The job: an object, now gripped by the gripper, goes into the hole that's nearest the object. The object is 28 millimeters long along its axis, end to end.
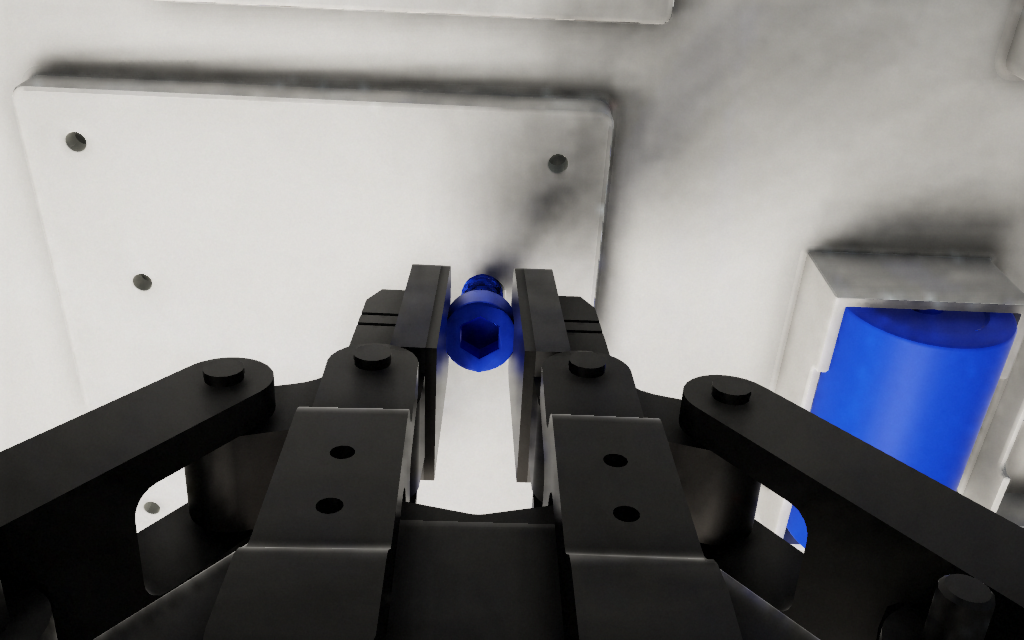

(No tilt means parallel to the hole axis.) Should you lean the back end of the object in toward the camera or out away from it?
away
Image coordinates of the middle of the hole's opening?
x=483, y=295
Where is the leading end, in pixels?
x=482, y=293
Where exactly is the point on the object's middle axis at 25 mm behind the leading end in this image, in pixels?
x=479, y=331
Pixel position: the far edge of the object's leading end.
x=481, y=312
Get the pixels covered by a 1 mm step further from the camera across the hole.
4.3
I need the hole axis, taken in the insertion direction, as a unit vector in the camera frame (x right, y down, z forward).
[0.00, -0.51, 0.86]
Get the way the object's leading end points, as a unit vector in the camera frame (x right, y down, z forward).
[-0.01, -0.30, 0.95]
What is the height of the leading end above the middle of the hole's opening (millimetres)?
3.1 mm
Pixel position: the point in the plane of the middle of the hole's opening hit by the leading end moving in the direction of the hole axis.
x=482, y=286
